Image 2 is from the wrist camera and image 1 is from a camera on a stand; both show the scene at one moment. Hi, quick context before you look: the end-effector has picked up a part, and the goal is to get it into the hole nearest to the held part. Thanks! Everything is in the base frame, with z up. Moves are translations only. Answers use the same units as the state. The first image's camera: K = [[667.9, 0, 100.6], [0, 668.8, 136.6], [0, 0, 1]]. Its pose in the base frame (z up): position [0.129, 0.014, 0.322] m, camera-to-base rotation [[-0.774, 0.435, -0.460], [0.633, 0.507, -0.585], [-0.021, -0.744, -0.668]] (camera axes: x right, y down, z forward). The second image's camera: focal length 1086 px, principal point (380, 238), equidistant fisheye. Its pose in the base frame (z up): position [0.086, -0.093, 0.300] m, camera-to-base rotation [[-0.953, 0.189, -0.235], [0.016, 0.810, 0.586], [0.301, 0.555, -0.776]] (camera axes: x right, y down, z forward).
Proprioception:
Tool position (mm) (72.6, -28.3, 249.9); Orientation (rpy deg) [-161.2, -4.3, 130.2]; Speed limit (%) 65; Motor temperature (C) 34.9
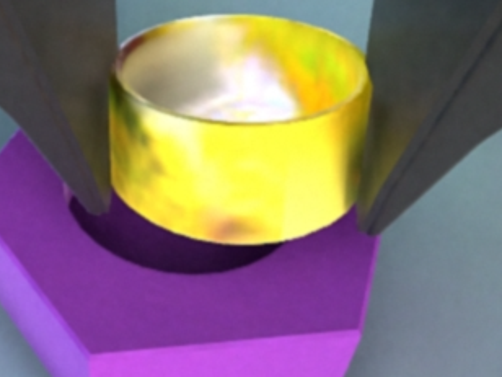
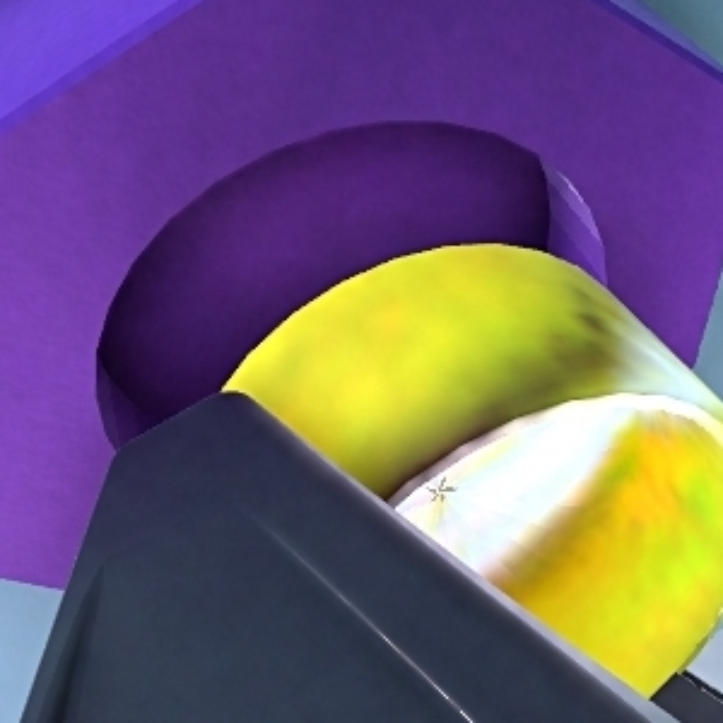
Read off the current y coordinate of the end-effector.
-28.3
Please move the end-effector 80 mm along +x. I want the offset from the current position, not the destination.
(80.0, 0.0, 0.0)
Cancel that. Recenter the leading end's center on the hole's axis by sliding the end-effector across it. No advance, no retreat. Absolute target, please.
(75.4, -35.5, 249.9)
